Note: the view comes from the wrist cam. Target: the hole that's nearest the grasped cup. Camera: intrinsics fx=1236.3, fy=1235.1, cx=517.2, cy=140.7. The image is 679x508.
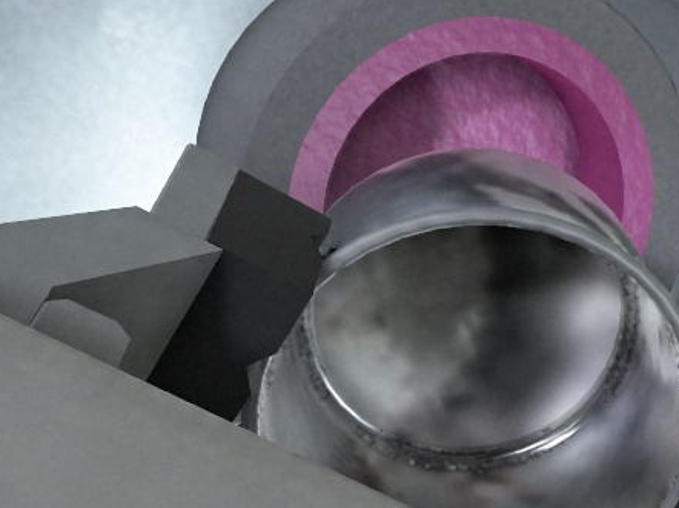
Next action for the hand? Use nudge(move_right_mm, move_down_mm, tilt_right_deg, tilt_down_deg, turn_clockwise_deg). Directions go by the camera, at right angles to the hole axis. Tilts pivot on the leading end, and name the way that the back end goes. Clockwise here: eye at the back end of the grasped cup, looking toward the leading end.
nudge(11.1, -3.8, 17, -7, 0)
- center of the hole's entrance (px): (480, 211)
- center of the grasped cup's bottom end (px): (468, 311)
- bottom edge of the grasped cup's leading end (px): (468, 464)
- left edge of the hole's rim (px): (322, 226)
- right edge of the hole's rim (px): (624, 196)
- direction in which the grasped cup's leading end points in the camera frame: [-0.08, -0.32, 0.95]
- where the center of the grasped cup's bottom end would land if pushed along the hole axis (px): (399, 247)
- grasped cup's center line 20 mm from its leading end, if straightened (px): (538, 376)
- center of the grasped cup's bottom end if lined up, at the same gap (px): (561, 266)
